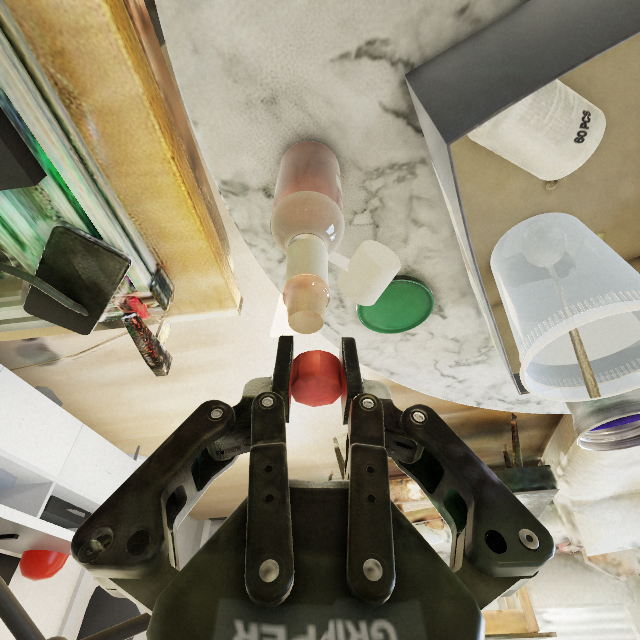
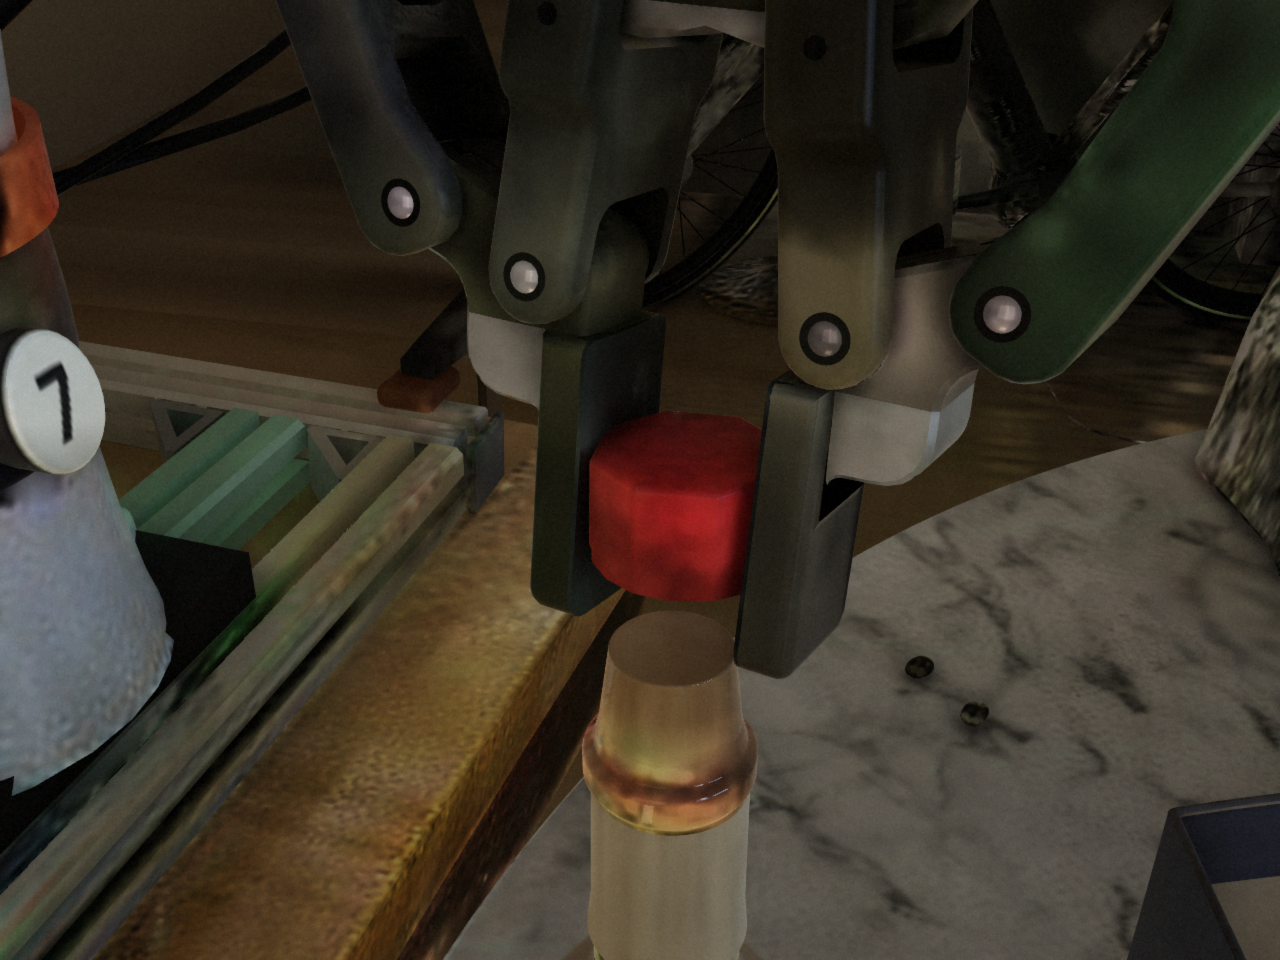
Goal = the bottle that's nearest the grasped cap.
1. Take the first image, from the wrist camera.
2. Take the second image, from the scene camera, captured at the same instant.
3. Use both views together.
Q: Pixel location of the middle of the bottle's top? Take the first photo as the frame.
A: (306, 322)

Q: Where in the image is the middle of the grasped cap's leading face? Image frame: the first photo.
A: (316, 367)

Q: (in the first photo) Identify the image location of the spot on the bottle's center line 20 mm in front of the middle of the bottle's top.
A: (305, 354)

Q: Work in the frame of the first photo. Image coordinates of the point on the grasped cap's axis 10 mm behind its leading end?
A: (316, 383)

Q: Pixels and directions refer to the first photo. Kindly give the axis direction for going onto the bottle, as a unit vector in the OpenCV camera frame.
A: [-0.01, -0.73, 0.69]

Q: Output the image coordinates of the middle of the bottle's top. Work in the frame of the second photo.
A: (672, 646)

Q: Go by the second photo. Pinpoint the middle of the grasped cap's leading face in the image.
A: (685, 552)

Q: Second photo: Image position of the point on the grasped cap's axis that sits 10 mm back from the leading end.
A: (688, 482)

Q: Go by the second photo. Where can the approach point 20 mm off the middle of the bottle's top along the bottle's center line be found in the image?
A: (674, 526)

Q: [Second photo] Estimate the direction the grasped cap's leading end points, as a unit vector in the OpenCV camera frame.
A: [-0.02, 0.89, 0.45]

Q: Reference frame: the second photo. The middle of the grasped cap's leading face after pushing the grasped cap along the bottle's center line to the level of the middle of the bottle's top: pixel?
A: (682, 687)

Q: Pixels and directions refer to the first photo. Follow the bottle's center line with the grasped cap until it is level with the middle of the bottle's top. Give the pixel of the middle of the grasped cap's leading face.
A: (316, 332)

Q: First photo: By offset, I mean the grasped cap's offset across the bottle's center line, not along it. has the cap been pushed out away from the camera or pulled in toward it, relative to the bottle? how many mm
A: pushed out away from the camera, 8 mm

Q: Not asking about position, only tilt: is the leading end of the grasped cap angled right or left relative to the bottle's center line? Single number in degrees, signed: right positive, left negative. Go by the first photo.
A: 0.4

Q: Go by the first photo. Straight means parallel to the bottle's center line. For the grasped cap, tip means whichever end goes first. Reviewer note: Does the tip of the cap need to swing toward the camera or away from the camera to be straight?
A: The tip needs to swing 3.6° toward the camera.

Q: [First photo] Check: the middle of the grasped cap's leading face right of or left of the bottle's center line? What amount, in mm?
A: right, 5 mm

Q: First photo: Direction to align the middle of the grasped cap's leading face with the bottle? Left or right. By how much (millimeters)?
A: left, 5 mm

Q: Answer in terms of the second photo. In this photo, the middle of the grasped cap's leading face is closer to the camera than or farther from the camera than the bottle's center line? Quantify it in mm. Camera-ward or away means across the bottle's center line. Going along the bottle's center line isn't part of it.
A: closer, 9 mm

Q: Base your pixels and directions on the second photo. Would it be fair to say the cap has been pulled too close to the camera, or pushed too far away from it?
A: pulled

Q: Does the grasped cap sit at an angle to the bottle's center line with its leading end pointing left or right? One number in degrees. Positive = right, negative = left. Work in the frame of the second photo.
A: -1.1

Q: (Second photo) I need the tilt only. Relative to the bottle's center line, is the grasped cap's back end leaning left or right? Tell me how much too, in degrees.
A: right, 1.1 degrees
